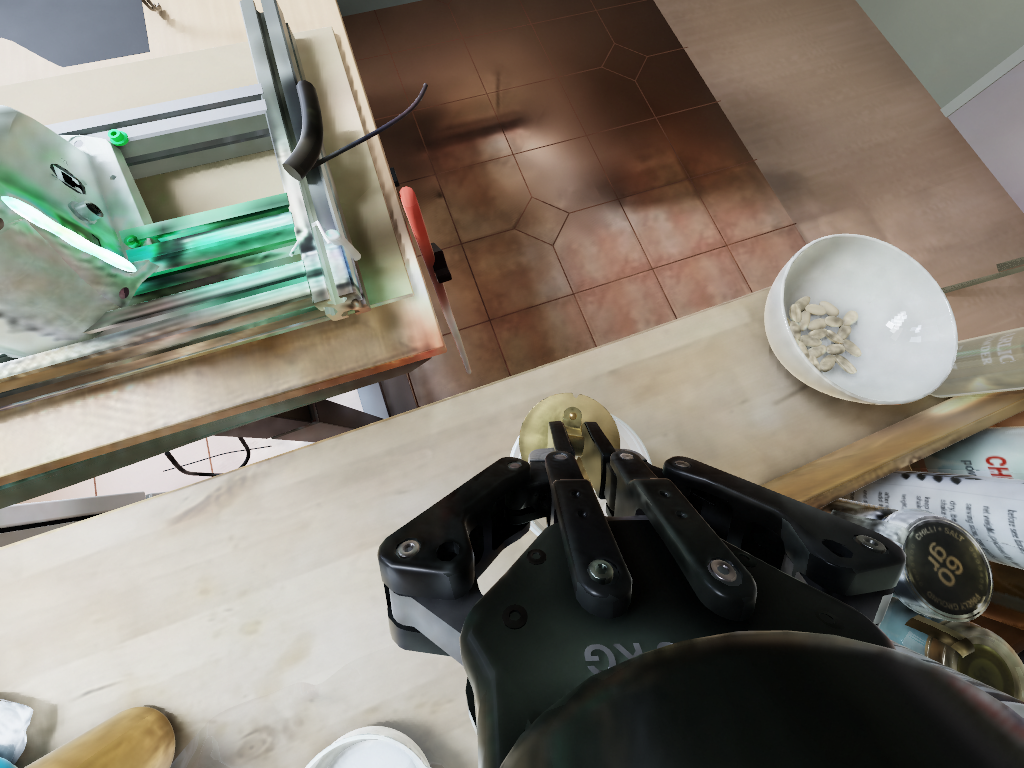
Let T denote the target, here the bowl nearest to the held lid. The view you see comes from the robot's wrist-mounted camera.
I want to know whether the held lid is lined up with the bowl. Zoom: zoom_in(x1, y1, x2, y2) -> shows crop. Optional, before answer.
zoom_in(320, 260, 690, 630)
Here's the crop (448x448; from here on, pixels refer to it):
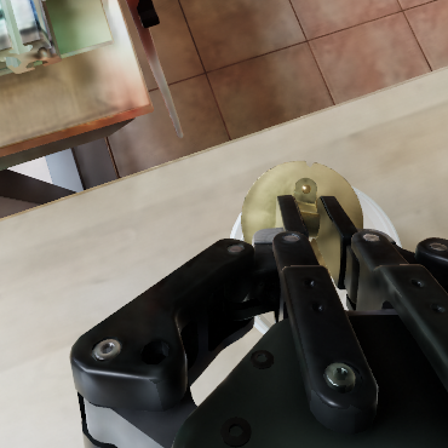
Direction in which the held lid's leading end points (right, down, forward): [0.10, 0.10, 0.99]
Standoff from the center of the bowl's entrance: 9.8 mm
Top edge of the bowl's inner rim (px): [318, 180]
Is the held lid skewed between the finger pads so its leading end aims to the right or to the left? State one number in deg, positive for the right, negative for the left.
6
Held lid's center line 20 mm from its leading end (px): [304, 224]
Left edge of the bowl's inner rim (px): [239, 262]
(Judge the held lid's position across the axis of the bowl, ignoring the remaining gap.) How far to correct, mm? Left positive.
-12.1 mm
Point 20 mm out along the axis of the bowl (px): [333, 265]
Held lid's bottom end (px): [301, 220]
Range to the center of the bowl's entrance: 21.1 cm
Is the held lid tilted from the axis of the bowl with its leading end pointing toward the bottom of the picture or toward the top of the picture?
Up
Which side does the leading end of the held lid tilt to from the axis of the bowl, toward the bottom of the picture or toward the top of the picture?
Up
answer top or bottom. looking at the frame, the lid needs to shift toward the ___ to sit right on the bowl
bottom
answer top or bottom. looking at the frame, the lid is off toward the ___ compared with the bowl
top
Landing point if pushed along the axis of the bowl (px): [296, 221]
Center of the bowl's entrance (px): [321, 262]
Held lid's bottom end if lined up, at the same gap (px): [327, 263]
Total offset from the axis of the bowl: 23.9 mm
